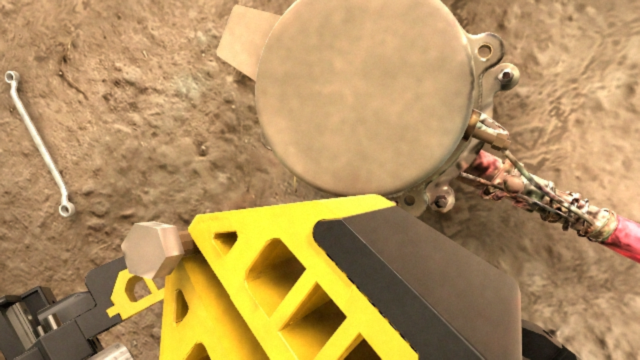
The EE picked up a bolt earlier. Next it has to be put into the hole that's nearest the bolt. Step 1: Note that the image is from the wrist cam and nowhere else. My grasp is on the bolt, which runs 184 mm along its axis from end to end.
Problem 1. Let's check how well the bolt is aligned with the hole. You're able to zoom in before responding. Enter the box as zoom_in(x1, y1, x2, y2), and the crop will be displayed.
zoom_in(340, 160, 440, 260)
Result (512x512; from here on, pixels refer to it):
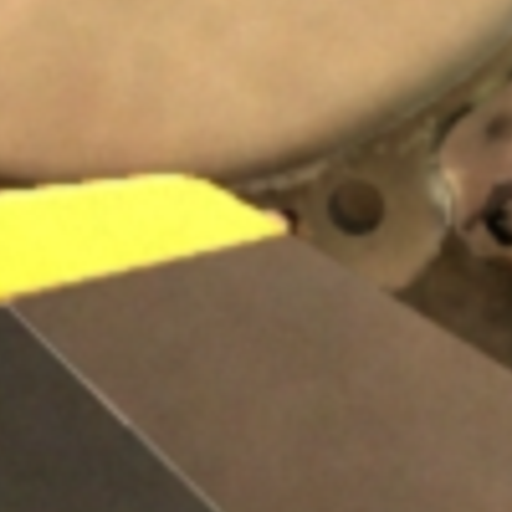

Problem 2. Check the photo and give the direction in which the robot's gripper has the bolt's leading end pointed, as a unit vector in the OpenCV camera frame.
[0.40, 0.01, 0.92]

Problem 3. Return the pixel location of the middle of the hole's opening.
(356, 207)

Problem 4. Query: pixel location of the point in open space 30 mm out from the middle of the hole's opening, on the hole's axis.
(327, 252)

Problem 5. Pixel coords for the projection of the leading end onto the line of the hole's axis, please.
(353, 212)

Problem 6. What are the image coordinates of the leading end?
(286, 234)

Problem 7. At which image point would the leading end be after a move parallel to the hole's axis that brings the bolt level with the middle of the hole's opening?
(290, 229)

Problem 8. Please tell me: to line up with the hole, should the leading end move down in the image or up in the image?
up

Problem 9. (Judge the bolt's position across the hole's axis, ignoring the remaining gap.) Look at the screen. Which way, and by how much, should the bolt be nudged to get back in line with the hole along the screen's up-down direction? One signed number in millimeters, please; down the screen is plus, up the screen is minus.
-2.6 mm

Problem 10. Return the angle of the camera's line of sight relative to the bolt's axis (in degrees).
14.5
